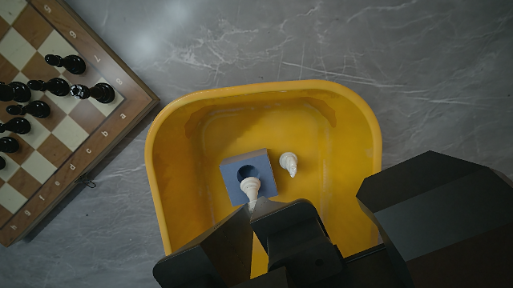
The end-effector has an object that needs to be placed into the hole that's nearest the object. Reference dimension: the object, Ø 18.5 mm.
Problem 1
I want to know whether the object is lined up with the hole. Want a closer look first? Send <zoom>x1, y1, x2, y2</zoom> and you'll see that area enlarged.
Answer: <zoom>200, 150, 300, 250</zoom>
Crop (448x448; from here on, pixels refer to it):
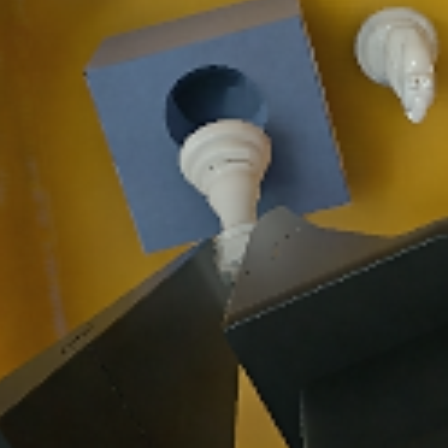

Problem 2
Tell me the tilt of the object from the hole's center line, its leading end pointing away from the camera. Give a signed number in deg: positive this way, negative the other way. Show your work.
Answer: Leading end at (224, 149)
20 mm back along its center line: (241, 232)
If it were straight, that would be at (220, 196)
The difference has a component of 39.9 px farther from the camera
At about 5.04 px/mm, that's 39.9 / 5.04 = 7.9 mm
Its tail end leans asin(7.9 / 20) = 23° that way, so its leading end points closer to the camera
Answer: -23

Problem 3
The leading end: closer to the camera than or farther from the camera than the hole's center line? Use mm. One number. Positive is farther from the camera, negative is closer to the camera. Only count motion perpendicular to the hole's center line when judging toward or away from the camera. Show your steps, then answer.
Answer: Leading end at (224, 149), hole at (215, 114)
Gap along the axis ≈ 4.8 mm
Pushed straight in, it lands at (225, 139)
Its miss has a component of 24.7 px farther from the camera
Scale that way ≈ 4.52 px/mm
Offset = 24.7 / 4.52 = 5.5 mm
Answer: 5.5

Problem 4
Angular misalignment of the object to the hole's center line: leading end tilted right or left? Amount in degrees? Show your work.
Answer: Leading end at (224, 149)
20 mm back along its center line: (241, 232)
If it were straight, that would be at (220, 196)
The difference has a component of 25.8 px right
At about 5.5 px/mm, that's 25.8 / 5.5 = 4.7 mm
Its tail end leans asin(4.7 / 20) = 14° that way, so its leading end points left
Answer: left, 14 degrees

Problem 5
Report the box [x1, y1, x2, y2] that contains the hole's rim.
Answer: [164, 65, 266, 161]

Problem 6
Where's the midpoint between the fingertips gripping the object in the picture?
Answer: (252, 240)

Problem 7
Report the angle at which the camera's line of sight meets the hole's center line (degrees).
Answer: 22 degrees

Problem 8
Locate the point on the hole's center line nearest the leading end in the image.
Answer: (214, 123)
